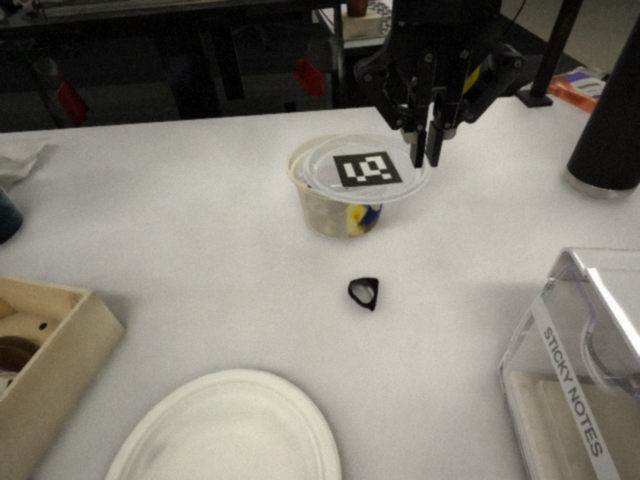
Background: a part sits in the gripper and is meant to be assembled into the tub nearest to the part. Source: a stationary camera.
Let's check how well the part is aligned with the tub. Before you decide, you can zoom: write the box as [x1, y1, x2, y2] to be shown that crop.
[220, 90, 480, 350]
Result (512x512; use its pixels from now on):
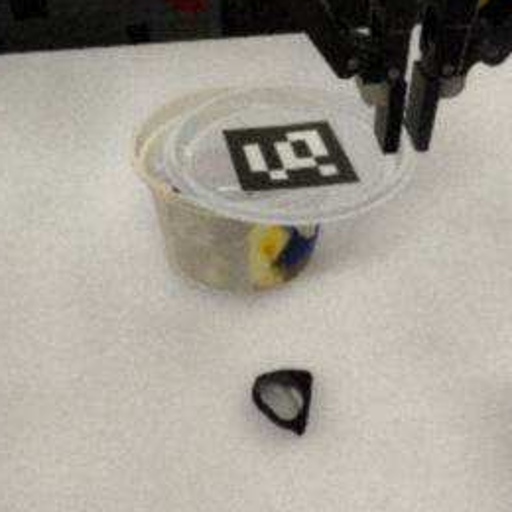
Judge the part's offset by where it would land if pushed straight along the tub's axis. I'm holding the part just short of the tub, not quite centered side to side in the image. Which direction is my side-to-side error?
Rightward.
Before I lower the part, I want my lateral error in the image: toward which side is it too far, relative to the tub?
The right.
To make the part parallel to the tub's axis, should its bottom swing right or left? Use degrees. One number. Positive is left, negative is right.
0
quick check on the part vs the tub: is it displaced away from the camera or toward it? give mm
toward the camera, 25.5 mm
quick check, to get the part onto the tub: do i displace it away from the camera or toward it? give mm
away from the camera, 25.5 mm
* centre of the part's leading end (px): [286, 159]
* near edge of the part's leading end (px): [289, 226]
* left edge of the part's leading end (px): [181, 160]
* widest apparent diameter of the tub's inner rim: 208 px
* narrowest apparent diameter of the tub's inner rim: 115 px
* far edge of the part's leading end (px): [285, 106]
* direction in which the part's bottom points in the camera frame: [0.06, 0.72, 0.69]
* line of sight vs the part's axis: 57 degrees
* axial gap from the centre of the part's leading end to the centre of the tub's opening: 0.35 cm
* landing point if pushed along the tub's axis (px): [286, 165]
